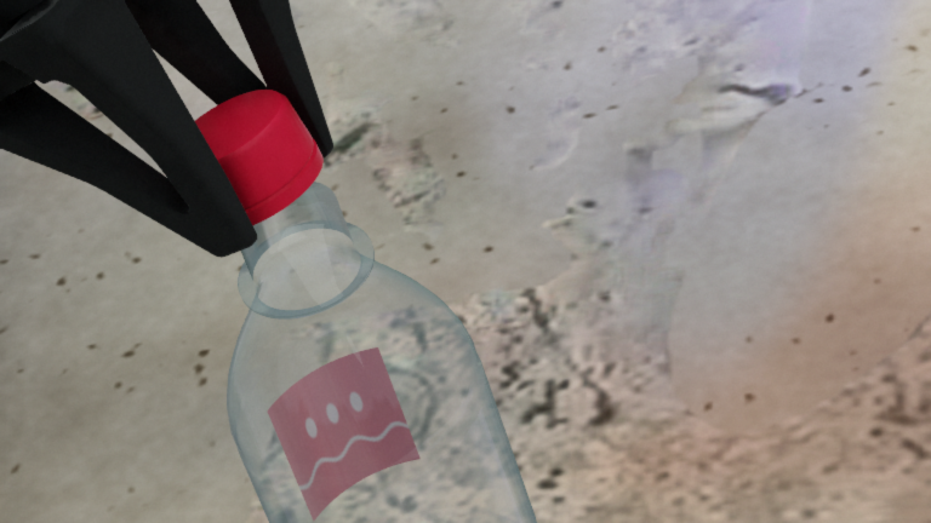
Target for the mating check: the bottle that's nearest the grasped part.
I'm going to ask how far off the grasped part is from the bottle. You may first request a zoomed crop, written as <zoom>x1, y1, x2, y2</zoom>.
<zoom>110, 20, 380, 290</zoom>
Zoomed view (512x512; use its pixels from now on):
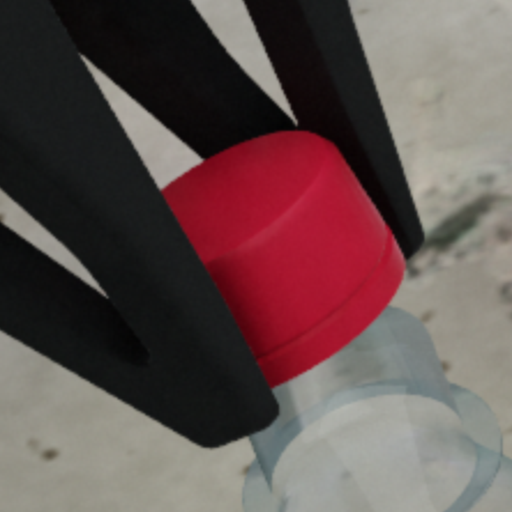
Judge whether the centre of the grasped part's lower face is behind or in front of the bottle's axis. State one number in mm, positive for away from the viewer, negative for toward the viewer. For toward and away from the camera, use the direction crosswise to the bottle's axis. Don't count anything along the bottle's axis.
3.0
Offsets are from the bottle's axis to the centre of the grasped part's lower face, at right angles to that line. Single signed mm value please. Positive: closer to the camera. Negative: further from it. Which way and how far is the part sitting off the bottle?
-3.0
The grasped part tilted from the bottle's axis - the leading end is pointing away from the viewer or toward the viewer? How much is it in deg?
12.8° toward
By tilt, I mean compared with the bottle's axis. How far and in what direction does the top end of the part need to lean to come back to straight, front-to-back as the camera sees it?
12.8° toward the camera
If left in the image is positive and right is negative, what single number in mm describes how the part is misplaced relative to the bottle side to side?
+2.7 mm
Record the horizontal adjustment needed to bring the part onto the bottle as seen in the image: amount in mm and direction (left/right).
2.7 mm right
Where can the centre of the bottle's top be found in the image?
(333, 371)
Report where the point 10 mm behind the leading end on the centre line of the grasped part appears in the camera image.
(248, 255)
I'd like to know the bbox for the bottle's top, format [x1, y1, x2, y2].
[233, 302, 433, 441]
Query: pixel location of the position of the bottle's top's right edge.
(430, 333)
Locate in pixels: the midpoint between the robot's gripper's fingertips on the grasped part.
(321, 346)
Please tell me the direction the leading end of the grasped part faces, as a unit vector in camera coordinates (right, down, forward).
[0.45, 0.77, 0.44]
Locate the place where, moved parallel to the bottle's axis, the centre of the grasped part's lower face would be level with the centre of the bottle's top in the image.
(307, 365)
